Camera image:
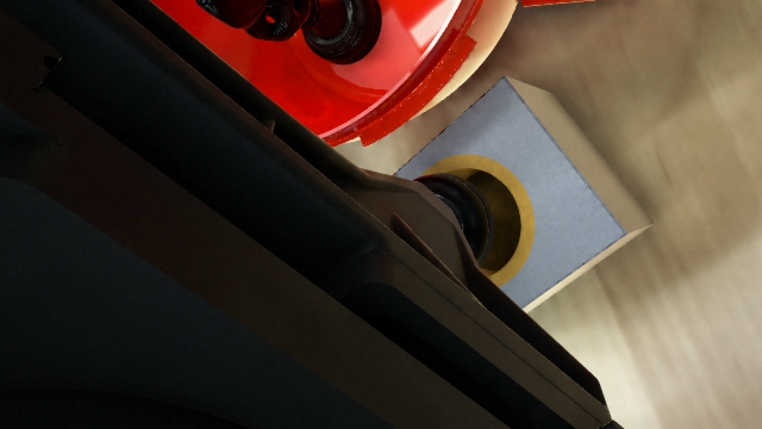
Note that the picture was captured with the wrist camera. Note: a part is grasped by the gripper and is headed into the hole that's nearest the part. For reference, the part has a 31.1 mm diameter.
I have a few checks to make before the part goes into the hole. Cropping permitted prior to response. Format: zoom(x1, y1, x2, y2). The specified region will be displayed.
zoom(290, 130, 530, 370)
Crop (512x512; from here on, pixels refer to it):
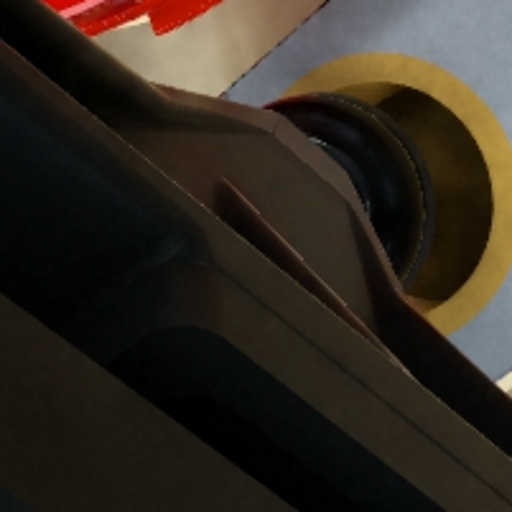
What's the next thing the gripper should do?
Tilt the part's back end 4° further from the camera, pivoting on its leading end. Shift the part 6.8 mm nearer to the camera. Then push it straight in.
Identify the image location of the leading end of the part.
[323, 209]
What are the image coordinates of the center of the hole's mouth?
[376, 202]
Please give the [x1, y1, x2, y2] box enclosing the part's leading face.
[216, 93, 436, 325]
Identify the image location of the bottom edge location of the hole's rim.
[395, 321]
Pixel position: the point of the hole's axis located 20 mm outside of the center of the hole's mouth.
[316, 211]
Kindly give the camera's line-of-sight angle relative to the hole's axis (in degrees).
22°
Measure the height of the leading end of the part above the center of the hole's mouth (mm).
2.1 mm
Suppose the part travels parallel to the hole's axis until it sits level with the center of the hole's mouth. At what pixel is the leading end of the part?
[329, 208]
